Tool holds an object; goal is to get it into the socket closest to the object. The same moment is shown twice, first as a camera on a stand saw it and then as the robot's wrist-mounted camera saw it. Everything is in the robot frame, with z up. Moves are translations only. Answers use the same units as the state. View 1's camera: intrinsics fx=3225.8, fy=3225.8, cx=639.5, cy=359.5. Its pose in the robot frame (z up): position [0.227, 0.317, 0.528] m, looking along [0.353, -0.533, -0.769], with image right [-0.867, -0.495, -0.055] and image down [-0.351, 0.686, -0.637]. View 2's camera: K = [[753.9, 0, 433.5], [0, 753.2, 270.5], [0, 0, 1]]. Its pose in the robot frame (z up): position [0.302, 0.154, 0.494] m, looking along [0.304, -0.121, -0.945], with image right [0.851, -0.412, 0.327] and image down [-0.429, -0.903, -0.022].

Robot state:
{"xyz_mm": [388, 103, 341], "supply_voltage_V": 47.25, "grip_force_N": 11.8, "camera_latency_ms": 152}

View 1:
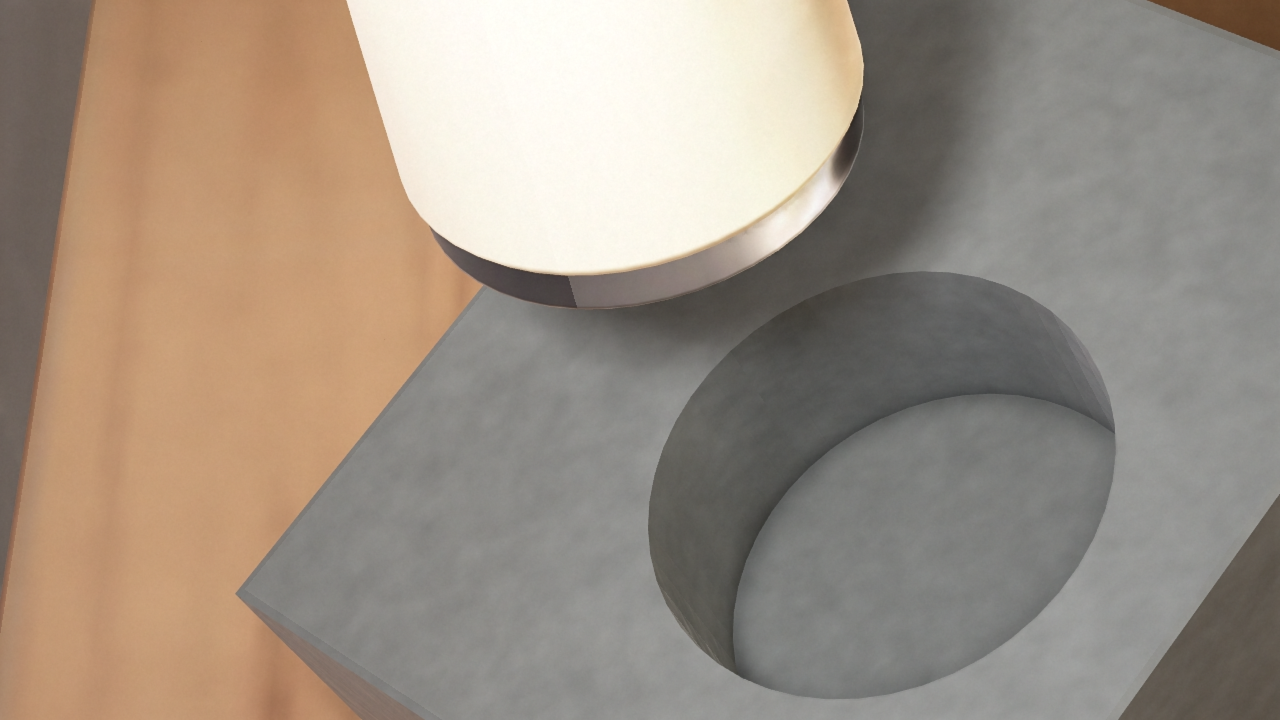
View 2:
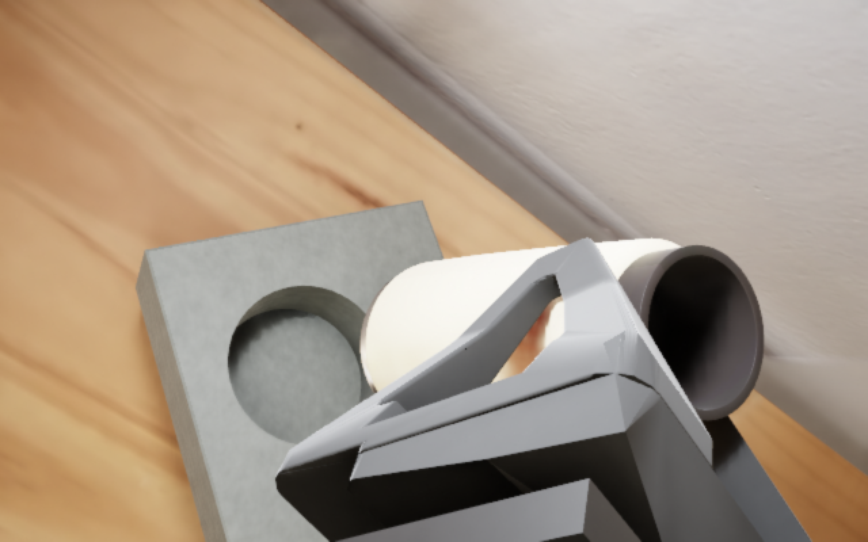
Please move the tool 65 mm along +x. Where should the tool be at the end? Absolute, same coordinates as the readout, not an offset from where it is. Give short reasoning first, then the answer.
Now at [388, 103, 341]
Move by [65, 0, 0]
x: 388 + 65 = 453
y: 103 + 0 = 103
z: 341 + 0 = 341
So: [453, 103, 341]
